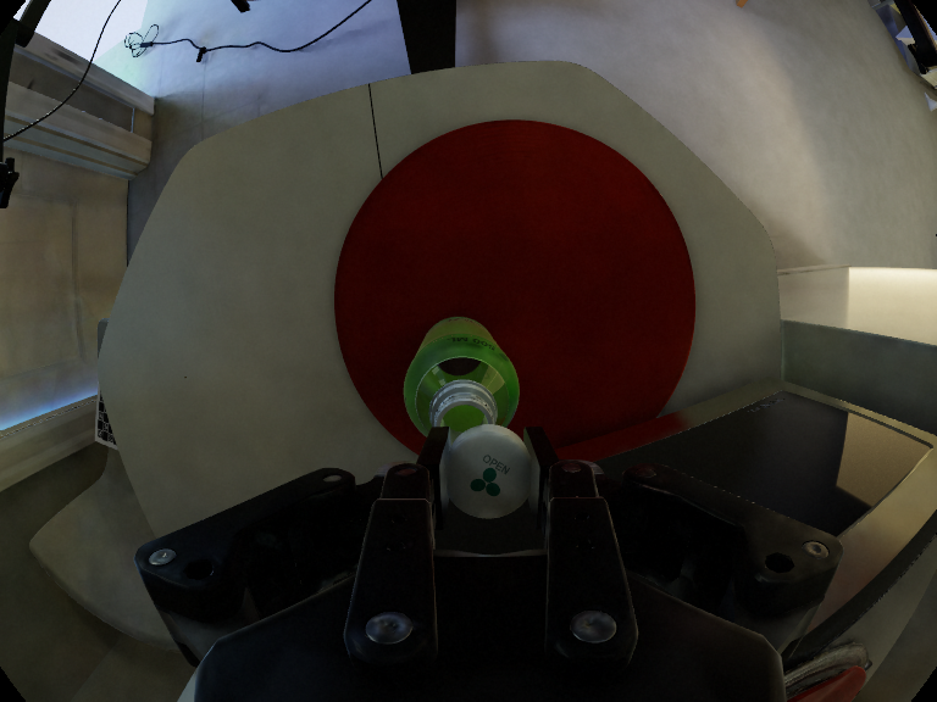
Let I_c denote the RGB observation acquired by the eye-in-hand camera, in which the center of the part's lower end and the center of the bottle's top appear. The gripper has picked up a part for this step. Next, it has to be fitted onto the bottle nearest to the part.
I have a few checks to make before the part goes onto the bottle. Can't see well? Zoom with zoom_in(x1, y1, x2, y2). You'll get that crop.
zoom_in(400, 350, 560, 510)
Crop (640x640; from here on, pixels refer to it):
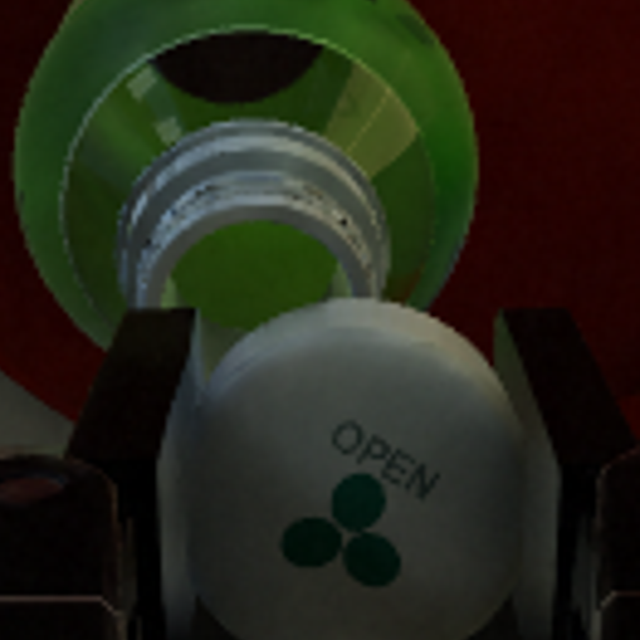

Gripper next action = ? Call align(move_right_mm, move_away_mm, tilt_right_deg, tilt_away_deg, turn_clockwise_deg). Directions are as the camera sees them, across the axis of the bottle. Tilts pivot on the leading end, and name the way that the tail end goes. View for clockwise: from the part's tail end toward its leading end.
align(-7.2, -4.8, 3, 12, 0)
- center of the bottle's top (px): [257, 314]
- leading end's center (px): [353, 459]
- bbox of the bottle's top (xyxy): [142, 204, 373, 419]
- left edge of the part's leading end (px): [189, 479]
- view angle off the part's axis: 14.0°
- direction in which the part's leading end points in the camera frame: [0.05, 0.05, 1.00]
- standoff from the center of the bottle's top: 28.2 mm
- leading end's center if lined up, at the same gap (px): [267, 423]
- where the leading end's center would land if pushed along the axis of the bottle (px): [330, 345]
